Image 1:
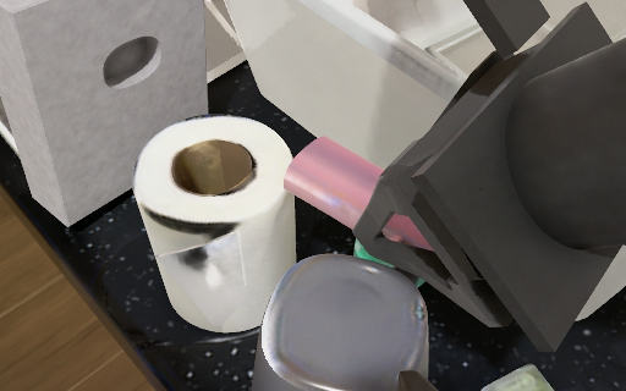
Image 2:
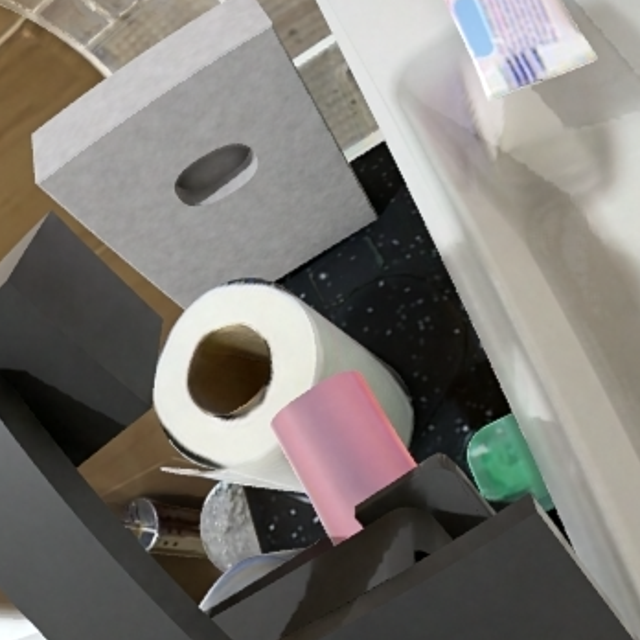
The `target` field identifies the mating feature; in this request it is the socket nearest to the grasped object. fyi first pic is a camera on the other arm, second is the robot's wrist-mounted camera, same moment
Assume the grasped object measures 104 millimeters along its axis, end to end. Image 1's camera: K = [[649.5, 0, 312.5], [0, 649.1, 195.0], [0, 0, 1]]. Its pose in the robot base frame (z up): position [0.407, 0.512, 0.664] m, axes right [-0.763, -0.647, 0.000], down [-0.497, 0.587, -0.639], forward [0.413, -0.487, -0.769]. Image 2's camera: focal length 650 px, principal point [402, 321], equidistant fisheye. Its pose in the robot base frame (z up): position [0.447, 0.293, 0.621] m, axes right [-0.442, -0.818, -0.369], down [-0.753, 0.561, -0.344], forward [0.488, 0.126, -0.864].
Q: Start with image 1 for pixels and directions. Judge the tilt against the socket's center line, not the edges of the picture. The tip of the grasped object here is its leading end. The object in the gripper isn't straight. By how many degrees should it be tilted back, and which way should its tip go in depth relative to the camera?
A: 3.4°, tip away from the camera

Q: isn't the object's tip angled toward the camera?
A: yes

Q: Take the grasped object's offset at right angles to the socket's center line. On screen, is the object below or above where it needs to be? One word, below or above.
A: above

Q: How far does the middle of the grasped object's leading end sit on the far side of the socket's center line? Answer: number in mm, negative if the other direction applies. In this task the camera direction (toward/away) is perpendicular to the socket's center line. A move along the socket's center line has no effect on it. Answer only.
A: -2.9

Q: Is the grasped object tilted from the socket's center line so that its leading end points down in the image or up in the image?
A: down
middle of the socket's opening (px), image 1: [133, 62]
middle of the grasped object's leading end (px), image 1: [306, 162]
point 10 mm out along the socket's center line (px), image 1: [145, 70]
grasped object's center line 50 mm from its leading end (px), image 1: [396, 215]
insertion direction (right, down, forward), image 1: [-0.76, -0.50, 0.41]
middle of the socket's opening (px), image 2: [216, 175]
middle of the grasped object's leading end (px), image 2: [317, 402]
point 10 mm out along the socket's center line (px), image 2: [222, 189]
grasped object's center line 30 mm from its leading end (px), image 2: [360, 478]
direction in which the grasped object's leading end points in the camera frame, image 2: [-0.50, -0.73, 0.47]
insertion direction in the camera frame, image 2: [-0.44, -0.75, 0.49]
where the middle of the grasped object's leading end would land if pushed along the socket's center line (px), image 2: [213, 168]
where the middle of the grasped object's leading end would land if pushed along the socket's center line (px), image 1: [133, 54]

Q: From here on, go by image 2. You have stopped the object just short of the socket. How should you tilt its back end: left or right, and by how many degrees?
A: Left, 3.7°

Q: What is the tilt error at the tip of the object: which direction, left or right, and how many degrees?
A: Left, 3.7°
